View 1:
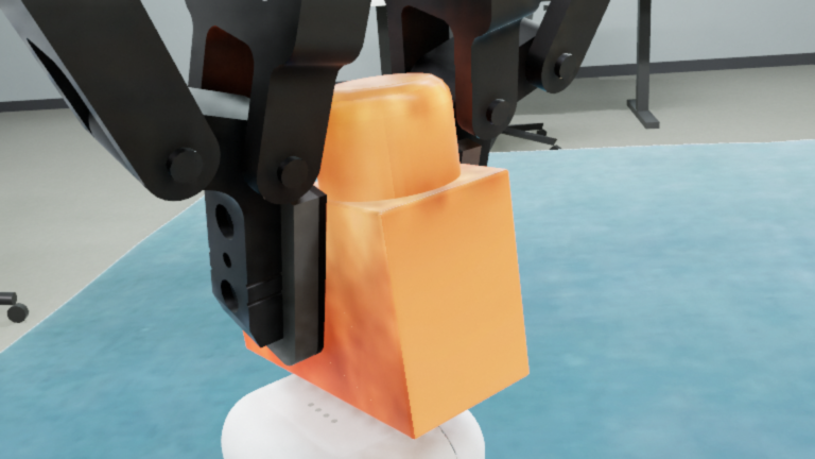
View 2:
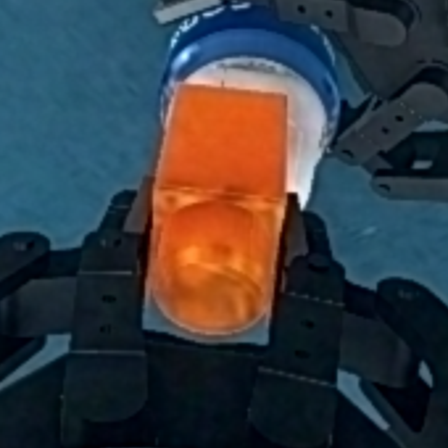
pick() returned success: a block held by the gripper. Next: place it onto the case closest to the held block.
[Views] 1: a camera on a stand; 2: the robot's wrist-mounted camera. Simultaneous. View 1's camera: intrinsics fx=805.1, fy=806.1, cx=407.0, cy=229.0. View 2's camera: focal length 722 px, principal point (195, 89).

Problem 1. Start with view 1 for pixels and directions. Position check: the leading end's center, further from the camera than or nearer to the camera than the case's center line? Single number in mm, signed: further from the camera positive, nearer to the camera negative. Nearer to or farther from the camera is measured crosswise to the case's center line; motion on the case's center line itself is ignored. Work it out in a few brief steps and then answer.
View 1: leading end at (375, 361), case at (345, 401)
View 2: leading end at (222, 172), case at (241, 168)
Let g be the gap along the axis, d the offset away from view 1's camera, and s the offset to the right in view 1
s ≈ 7.3 mm
In view 1 it looks 7.5 mm out along the axis: 0.86 g + 0.51 d - 0.01 s = 7.5
In view 2 it looks -5.5 mm across the axis (right is positive): -0.56 d - 0.83 s = -5.5
Solving: g = 9.4 mm, d = -1.0 mm
Answer: -1.0
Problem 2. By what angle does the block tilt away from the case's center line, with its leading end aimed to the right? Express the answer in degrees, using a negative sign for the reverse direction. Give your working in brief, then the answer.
Leading end at (375, 361)
50 mm back along its center line: (337, 127)
If it were straight, that would be at (352, 127)
The difference has a component of 14.8 px to the left
At about 5.23 px/mm, that's 14.8 / 5.23 = 2.8 mm
Its back end leans asin(2.8 / 50) = 3° that way, so its leading end points to the right
Answer: +3
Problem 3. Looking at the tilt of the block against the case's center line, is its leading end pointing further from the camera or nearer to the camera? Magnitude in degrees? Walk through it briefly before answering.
Leading end at (375, 361)
50 mm back along its center line: (337, 127)
If it were straight, that would be at (352, 127)
The difference has a component of 2.4 px further from the camera
At about 1.07 px/mm, that's 2.4 / 1.07 = 2.2 mm
Its back end leans asin(2.2 / 50) = 3° that way, so its leading end points nearer to the camera
Answer: nearer, 3°
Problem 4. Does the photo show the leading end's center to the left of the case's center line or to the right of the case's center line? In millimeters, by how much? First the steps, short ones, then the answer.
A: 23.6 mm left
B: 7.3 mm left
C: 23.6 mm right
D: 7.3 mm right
Leading end at (375, 361), case at (345, 401)
Gap along the axis ≈ 9.4 mm
Pushed straight on, it lands at (379, 399)
Its miss has a component of 34.1 px to the right
Scale that way ≈ 4.67 px/mm
Offset = 34.1 / 4.67 = 7.3 mm
Answer: D
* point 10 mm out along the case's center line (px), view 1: (340, 360)
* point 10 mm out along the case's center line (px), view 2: (239, 189)
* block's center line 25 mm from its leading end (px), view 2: (215, 236)
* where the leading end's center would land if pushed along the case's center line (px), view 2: (225, 153)
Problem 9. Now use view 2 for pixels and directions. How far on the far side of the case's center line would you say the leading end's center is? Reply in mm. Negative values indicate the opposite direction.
-4.8
